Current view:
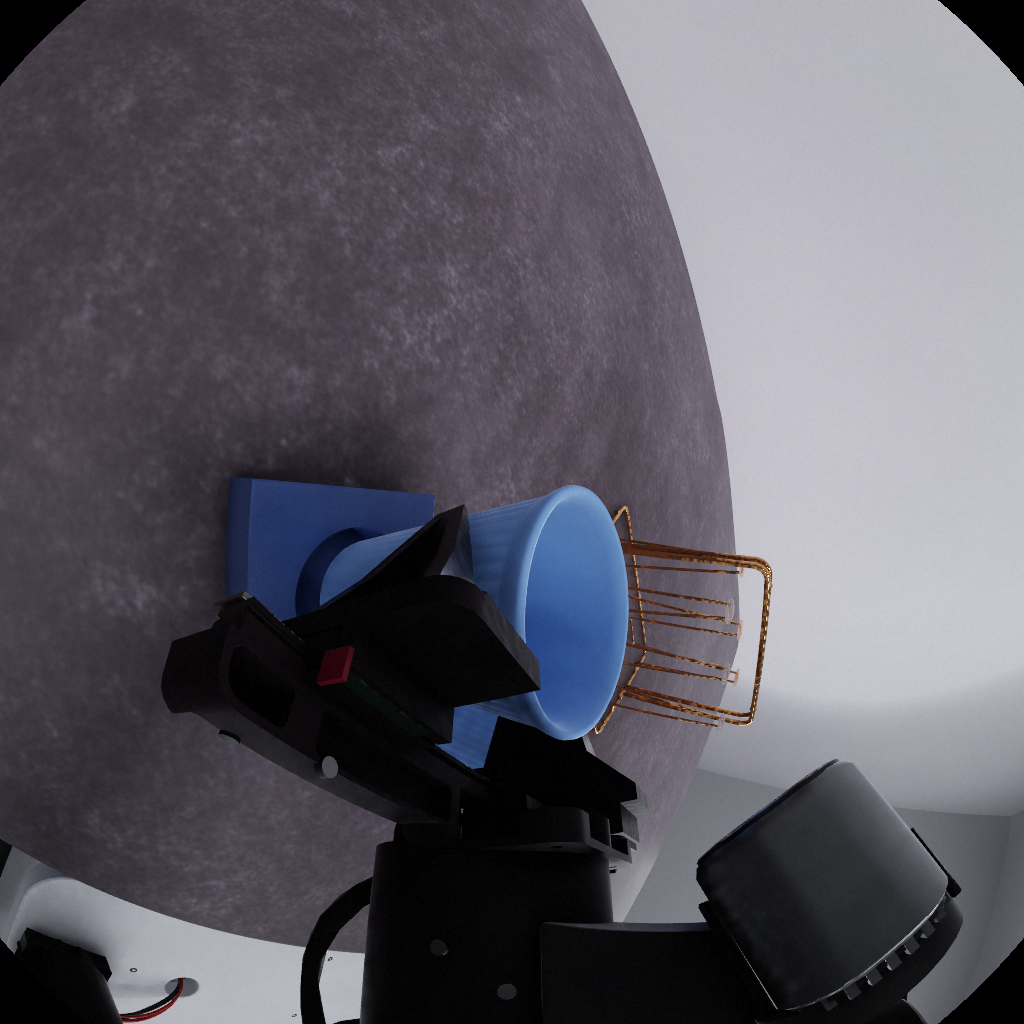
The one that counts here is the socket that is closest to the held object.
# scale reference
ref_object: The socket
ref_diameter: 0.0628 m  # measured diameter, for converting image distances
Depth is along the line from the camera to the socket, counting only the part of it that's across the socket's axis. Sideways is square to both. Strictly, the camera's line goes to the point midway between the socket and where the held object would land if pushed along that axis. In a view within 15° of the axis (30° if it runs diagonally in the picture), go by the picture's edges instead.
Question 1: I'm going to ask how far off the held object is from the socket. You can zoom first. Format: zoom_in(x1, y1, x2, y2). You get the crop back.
zoom_in(150, 320, 670, 840)
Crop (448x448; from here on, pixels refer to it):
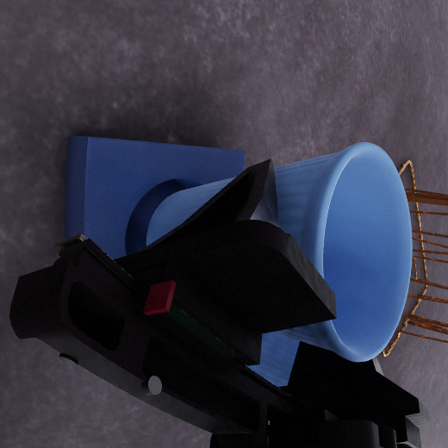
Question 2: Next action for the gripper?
Tilt the held object's back end 10.3 degrees toward the bottom of the picture, pivoting on its leading end. Shift the held object 3 mm toward the viewer. Then slide it straight in.
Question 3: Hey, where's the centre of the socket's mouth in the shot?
(178, 238)
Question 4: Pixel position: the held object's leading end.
(188, 242)
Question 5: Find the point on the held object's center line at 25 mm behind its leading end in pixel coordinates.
(221, 245)
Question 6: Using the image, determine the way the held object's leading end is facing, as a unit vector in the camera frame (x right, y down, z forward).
[-0.84, 0.08, 0.54]
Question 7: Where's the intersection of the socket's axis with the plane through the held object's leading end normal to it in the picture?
(184, 240)
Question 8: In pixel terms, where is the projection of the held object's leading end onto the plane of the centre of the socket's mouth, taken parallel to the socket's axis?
(182, 240)
